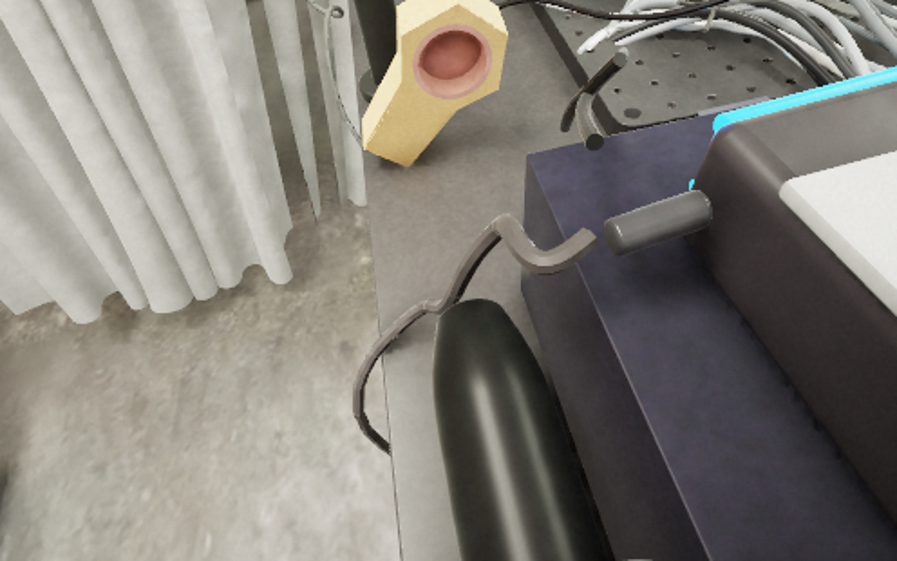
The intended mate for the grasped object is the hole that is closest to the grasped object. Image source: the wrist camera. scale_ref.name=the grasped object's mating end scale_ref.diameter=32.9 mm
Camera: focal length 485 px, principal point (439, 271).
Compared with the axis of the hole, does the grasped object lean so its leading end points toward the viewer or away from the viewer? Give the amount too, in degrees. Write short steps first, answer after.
If it were straight, the grasped object would be seen about 60° from end-on
It's seen about 59° from end-on
Its back end leans 60 - 59 = 1° toward the viewer, so its leading end points away from the viewer
So: away, 1°
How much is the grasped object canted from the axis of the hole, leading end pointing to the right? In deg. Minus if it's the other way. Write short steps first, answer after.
Leading end at (469, 315)
50 mm back along its center line: (503, 450)
If it were straight, that would be at (493, 453)
The difference has a component of 10.5 px to the right
At about 3.22 px/mm, that's 10.5 / 3.22 = 3.3 mm
Its back end leans asin(3.3 / 50) = 4° that way, so its leading end points to the left
So: -4
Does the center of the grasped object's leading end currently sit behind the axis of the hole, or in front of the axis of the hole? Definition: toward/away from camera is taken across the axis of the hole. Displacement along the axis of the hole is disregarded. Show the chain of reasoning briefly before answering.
Leading end at (469, 315), hole at (452, 64)
Gap along the axis ≈ 155.4 mm
Pushed straight in, it lands at (427, 75)
Its miss has a component of 5.5 px away from the viewer
Scale that way ≈ 1.65 px/mm
Offset = 5.5 / 1.65 = 3.3 mm
So: behind
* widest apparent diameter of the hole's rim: 69 px
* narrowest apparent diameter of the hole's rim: 62 px
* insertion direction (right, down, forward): [-0.11, -0.81, 0.58]
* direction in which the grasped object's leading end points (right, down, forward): [-0.18, -0.78, 0.60]
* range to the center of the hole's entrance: 29.0 cm
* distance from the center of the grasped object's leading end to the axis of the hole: 15.2 mm
